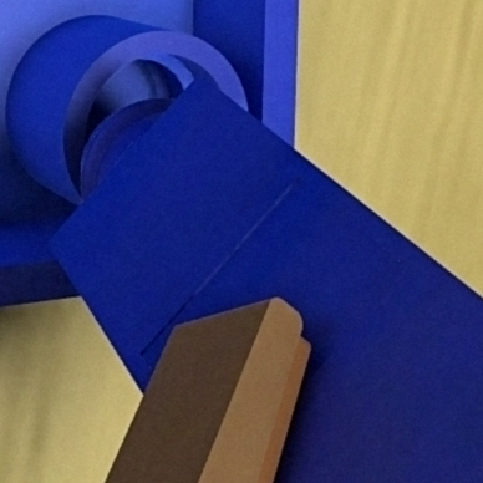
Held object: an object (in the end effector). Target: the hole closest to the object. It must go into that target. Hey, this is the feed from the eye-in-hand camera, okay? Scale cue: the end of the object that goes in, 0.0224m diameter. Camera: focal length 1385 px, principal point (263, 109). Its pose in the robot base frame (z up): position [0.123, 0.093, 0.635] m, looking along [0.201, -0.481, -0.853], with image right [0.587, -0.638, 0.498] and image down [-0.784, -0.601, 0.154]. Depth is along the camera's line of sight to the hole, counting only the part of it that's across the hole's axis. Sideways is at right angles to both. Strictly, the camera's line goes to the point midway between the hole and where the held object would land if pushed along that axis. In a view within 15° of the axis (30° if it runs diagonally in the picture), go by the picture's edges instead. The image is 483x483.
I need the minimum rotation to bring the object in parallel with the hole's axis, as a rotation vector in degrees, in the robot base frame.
[1, 10, 0]
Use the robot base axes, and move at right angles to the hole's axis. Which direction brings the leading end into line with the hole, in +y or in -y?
-y
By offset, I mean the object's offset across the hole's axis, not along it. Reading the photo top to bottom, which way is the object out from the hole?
Toward the bottom
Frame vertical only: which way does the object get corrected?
Toward the top
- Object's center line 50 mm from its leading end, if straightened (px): (323, 241)
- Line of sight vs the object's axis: 25.6°
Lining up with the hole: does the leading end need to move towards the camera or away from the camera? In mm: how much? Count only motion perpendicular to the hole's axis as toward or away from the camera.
Away, 2.2 mm
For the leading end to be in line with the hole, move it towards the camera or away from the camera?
Away
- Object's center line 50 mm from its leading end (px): (270, 296)
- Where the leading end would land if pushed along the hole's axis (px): (134, 158)
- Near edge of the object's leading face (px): (86, 138)
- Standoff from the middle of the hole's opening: 4.0 mm
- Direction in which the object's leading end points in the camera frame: [-0.37, -0.28, 0.89]
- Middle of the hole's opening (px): (159, 132)
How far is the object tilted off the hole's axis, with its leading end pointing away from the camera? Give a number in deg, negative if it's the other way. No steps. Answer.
4.1
